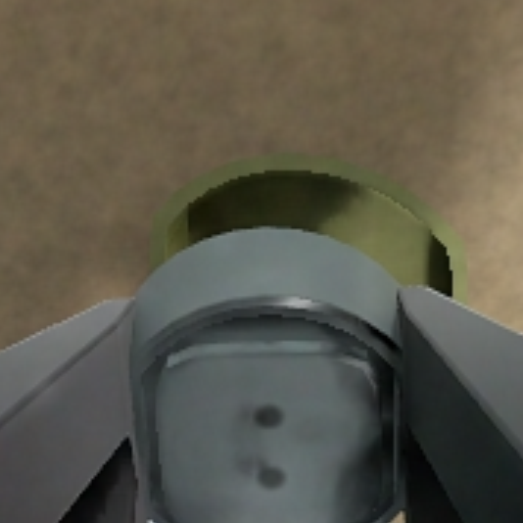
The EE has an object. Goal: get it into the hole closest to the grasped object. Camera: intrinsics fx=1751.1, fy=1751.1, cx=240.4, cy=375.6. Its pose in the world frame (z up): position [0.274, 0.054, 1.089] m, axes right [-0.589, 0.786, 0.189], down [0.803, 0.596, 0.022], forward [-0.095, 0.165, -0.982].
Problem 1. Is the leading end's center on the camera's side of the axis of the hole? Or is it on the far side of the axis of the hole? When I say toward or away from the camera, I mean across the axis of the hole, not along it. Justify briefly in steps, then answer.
Leading end at [270, 356], hole at [306, 317]
Gap along the axis ≈ 15.3 mm
Pushed straight in, it lands at [306, 273]
Its miss has a component of 40.4 px towards the camera
Scale that way ≈ 8.55 px/mm
Offset = 40.4 / 8.55 = 4.7 mm
So: Camera's side
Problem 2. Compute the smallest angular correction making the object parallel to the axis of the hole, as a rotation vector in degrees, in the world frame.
[8, 7, -7]
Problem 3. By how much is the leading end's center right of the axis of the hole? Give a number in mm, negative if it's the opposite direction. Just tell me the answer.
-1.7
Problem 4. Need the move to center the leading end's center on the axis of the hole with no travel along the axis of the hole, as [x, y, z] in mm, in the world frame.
[3.0, 3.1, -2.6]
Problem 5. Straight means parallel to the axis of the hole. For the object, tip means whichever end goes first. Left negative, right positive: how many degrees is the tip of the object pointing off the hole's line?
-12°
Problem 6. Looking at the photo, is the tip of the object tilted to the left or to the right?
To the left.
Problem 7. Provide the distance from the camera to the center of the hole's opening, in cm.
17.4 cm
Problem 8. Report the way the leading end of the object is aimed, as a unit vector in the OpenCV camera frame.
[0.02, -0.56, 0.83]
